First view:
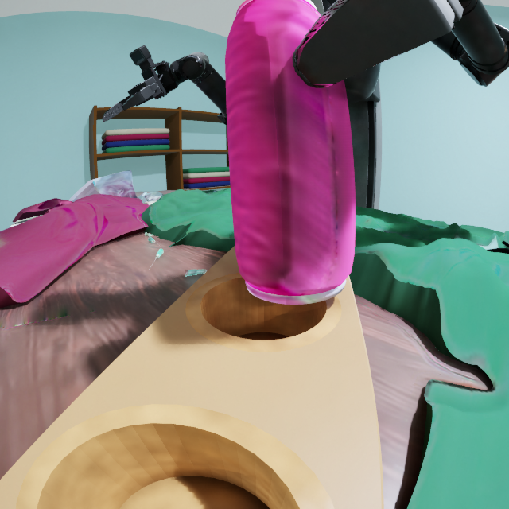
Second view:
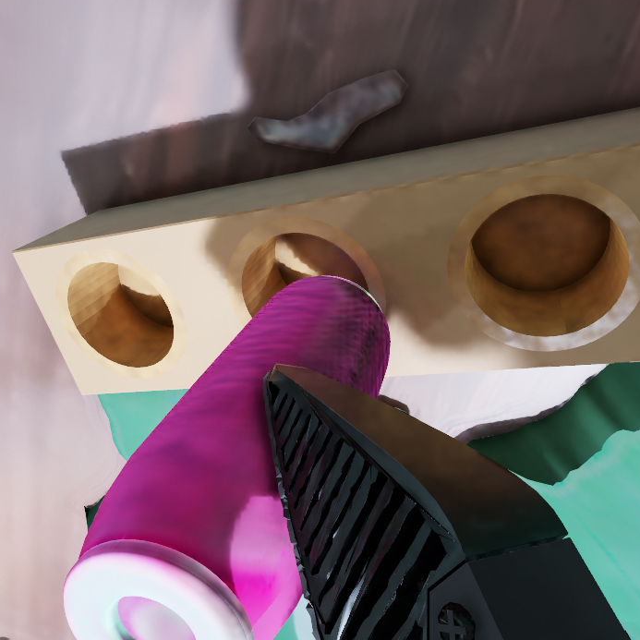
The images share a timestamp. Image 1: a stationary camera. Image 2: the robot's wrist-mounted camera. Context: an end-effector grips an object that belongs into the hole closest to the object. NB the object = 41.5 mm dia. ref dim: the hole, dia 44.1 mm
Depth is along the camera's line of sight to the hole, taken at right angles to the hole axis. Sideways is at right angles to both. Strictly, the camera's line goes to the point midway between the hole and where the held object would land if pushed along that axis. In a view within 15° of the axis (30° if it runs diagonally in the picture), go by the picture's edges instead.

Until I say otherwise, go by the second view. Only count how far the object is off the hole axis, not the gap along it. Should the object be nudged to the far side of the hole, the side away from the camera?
No
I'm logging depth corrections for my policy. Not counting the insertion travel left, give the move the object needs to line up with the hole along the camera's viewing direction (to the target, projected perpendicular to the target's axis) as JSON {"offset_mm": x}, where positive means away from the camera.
{"offset_mm": -1.8}
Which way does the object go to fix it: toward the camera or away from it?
Toward the camera, 1.8 mm.
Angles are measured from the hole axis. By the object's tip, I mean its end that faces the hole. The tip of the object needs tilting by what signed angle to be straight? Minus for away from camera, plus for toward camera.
+5°
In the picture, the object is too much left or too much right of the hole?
Too much right
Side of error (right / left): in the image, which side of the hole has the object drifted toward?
Right
